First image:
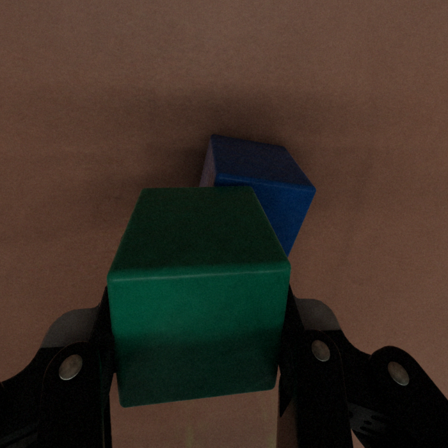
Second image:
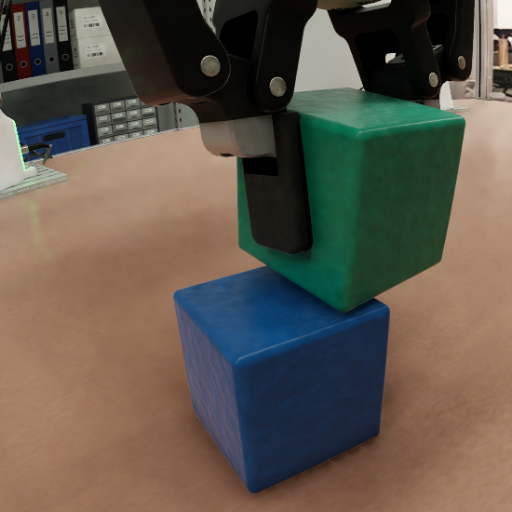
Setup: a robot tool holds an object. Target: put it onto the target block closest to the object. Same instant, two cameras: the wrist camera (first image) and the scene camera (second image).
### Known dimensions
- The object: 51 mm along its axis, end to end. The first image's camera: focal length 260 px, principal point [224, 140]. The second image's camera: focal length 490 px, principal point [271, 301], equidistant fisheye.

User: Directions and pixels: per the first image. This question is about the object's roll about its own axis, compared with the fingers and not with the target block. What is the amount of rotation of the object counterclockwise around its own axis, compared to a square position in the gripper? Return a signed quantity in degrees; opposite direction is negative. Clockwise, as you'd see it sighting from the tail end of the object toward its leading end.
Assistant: 3
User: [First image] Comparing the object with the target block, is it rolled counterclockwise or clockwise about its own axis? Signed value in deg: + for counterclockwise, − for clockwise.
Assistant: 10
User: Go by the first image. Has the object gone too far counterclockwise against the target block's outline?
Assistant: Yes
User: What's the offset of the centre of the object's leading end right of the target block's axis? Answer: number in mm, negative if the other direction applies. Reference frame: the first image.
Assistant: -29
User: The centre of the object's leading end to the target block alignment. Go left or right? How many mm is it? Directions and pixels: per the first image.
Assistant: right, 29 mm
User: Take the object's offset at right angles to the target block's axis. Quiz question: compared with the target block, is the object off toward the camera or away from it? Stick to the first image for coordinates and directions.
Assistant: Toward it
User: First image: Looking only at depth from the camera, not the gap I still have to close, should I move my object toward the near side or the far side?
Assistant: Toward the far side.
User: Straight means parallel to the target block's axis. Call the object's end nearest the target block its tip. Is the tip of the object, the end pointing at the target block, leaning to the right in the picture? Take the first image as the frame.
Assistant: No
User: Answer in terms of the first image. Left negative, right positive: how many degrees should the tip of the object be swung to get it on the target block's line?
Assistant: 2°
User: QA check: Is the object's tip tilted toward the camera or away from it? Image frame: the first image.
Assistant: The tip is tilted 7° away from the camera.
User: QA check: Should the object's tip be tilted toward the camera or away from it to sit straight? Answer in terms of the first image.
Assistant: The tip should be tilted 7° toward the camera.
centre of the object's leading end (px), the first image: [197, 233]
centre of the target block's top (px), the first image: [255, 223]
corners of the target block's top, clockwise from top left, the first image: [217, 175], [318, 189], [287, 263], [197, 255]
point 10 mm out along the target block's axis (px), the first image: [260, 238]
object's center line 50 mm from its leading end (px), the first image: [201, 340]
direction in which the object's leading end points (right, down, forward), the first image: [-0.12, -0.28, 0.95]
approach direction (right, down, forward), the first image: [-0.10, -0.40, 0.91]
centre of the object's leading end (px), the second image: [340, 256]
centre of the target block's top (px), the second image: [275, 296]
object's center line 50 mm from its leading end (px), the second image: [352, 105]
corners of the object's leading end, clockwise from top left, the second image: [236, 249], [338, 214], [442, 264], [342, 317]
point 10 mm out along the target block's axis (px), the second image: [273, 266]
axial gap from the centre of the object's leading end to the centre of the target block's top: 4 mm
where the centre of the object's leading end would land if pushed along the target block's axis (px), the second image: [340, 267]
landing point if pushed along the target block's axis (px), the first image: [197, 226]
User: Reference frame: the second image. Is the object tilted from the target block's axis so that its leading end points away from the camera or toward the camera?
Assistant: away
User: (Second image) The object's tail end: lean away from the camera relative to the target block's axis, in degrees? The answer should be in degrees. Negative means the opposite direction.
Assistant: -6
